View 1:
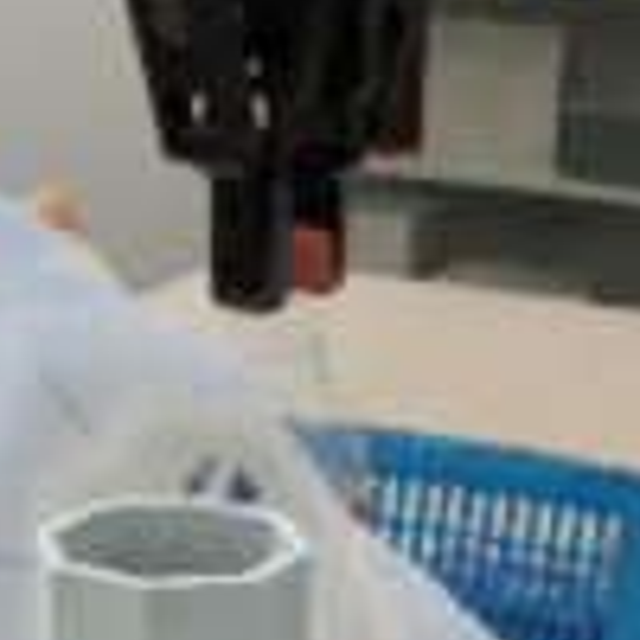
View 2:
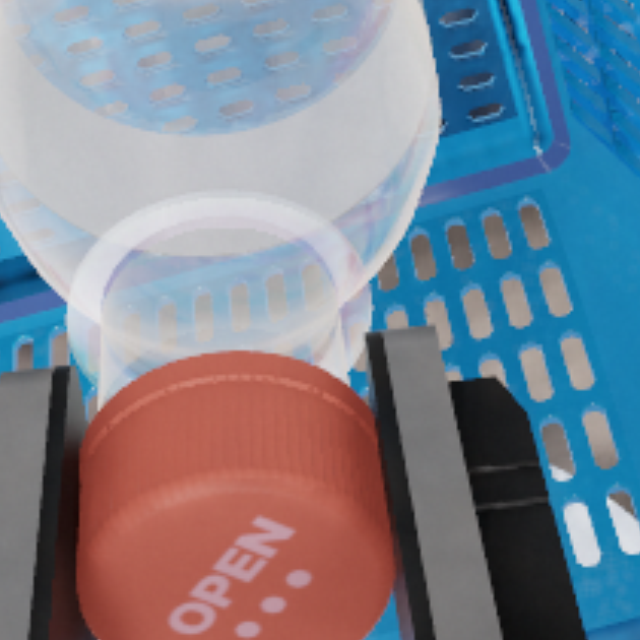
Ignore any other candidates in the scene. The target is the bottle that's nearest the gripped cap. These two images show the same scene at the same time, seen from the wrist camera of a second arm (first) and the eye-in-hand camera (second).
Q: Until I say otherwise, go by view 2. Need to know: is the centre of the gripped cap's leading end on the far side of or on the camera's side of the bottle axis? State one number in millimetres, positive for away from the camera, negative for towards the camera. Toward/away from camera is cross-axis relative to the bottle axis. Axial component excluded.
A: 0
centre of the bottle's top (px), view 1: (278, 345)
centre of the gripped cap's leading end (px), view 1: (282, 281)
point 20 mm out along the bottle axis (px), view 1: (280, 280)
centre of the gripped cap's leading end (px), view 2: (232, 462)
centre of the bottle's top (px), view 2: (220, 320)
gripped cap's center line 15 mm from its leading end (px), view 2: (237, 594)
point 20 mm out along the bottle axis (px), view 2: (228, 465)
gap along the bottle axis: 19 mm
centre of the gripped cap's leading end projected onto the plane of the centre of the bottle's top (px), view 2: (224, 321)
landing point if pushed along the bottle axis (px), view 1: (279, 345)
